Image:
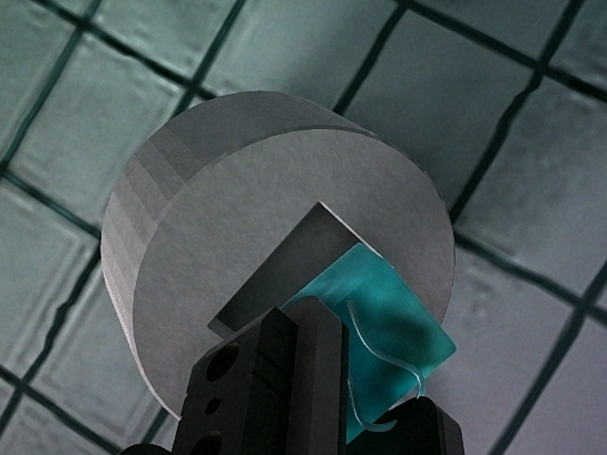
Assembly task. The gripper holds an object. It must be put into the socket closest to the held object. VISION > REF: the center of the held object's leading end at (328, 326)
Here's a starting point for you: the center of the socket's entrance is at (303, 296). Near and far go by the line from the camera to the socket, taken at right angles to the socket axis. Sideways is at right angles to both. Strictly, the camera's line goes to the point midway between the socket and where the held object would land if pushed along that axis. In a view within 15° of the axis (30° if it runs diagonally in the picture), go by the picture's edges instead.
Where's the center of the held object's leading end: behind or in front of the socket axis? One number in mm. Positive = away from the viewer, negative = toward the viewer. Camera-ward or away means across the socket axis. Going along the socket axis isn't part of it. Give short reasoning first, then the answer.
Leading end at (328, 326), socket at (303, 296)
Gap along the axis ≈ 9.5 mm
Pushed straight in, it lands at (309, 304)
Its miss has a component of 9.4 px away from the viewer
Scale that way ≈ 4.29 px/mm
Offset = 9.4 / 4.29 = 2.2 mm
Final answer: 2.2

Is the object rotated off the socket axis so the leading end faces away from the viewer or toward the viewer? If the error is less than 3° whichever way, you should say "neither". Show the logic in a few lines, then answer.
If it were straight, the object would be seen about 37° from end-on
It's seen about 27° from end-on
Its tail end leans 37 - 27 = 10° toward the viewer, so its leading end points away from the viewer
Final answer: Away

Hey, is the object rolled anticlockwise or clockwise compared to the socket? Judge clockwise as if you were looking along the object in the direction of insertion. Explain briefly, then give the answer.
Across its leading end, its midline runs from (270, 376) to (386, 278)
Matched to the socket, that would run from (278, 384) to (378, 269)
So it's rolled about 10° clockwise
Final answer: Clockwise

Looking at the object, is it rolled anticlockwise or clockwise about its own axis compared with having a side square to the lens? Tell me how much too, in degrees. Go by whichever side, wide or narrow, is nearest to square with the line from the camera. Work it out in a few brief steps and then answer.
Across its leading end, its midline runs from (270, 376) to (386, 278)
Square to the camera, that would run from (272, 378) to (384, 275)
So it's rolled about 3° clockwise
Final answer: 3° clockwise

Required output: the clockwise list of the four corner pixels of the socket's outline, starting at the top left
(319, 199), (395, 269), (289, 387), (205, 326)

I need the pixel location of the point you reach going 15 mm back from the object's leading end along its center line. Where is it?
(356, 357)
